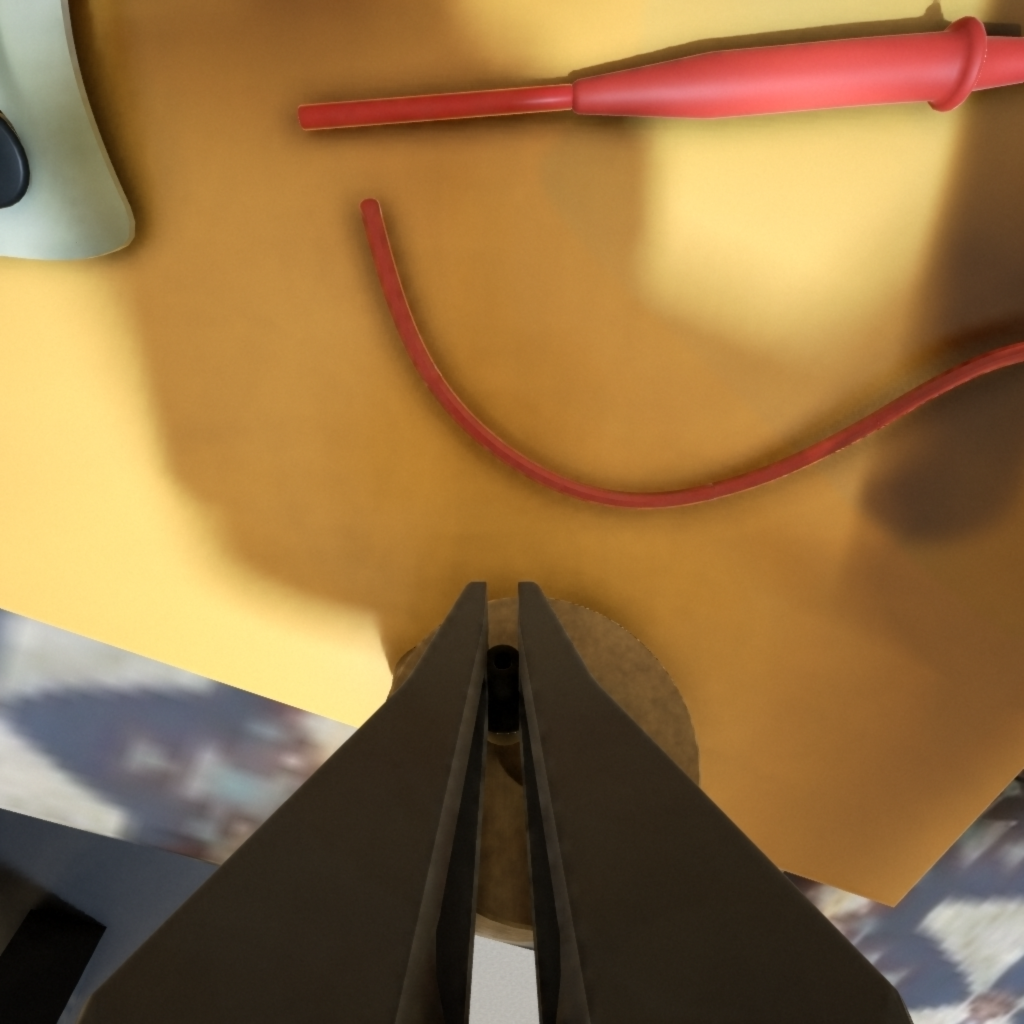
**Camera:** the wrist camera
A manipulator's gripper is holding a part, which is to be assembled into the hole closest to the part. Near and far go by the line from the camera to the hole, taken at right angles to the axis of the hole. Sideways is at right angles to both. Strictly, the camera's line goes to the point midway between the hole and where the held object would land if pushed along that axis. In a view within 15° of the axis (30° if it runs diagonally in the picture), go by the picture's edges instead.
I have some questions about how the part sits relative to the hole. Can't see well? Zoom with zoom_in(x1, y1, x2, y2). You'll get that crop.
zoom_in(370, 560, 720, 910)
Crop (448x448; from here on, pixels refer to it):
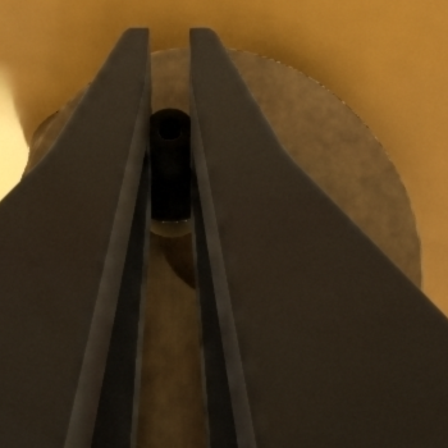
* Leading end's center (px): [172, 204]
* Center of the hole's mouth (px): [223, 227]
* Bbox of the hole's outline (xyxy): [157, 162, 289, 299]
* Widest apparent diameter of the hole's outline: 140 px
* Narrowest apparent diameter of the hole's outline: 128 px
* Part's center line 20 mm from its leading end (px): [169, 132]
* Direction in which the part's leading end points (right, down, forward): [0.01, 0.70, 0.72]
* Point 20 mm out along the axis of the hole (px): [254, 178]
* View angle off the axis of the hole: 21.5°
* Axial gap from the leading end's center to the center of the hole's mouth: 3.3 mm
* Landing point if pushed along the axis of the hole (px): [168, 212]
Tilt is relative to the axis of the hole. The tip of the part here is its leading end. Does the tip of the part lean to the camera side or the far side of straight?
It leans to the camera side, by 1.8°.
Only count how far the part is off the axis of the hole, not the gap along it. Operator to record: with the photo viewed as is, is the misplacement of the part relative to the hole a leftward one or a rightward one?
Leftward
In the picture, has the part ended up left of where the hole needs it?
Yes
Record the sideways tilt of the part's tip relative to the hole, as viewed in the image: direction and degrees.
Right, 11.7°
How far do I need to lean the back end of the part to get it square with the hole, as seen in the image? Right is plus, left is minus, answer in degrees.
11.7°
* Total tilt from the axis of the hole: 11.8°
